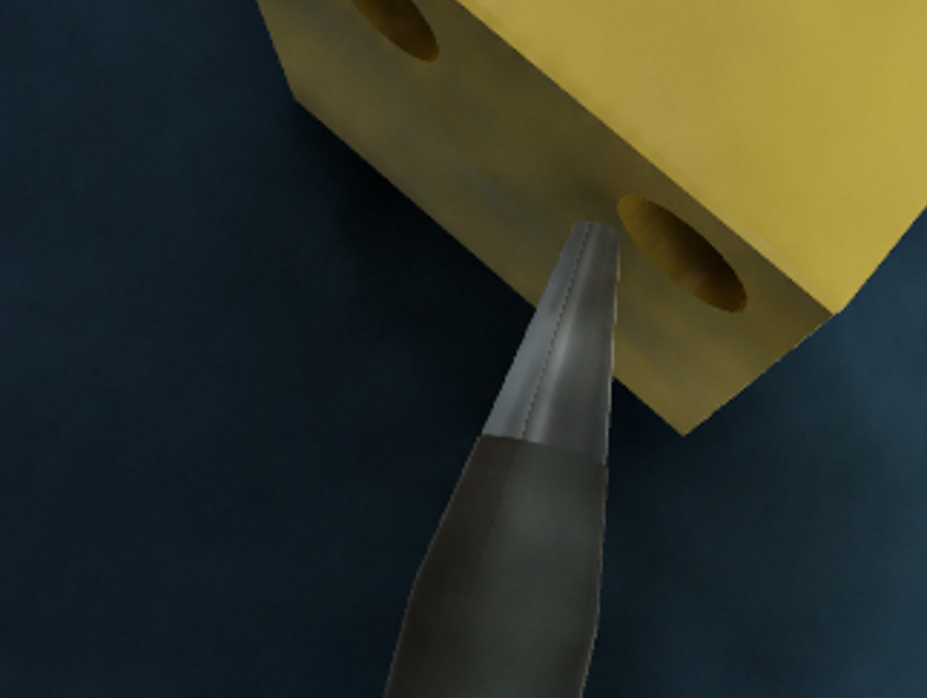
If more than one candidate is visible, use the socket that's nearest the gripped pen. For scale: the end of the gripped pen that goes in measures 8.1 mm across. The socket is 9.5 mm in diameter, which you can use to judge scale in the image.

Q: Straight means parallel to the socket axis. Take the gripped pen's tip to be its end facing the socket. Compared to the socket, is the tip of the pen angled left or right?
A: Left.
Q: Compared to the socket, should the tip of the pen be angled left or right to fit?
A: Right.
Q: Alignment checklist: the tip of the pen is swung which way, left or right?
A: left
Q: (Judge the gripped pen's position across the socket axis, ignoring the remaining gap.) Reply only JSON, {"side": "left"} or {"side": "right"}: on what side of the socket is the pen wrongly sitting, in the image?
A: {"side": "left"}
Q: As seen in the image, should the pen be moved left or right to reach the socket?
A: Right
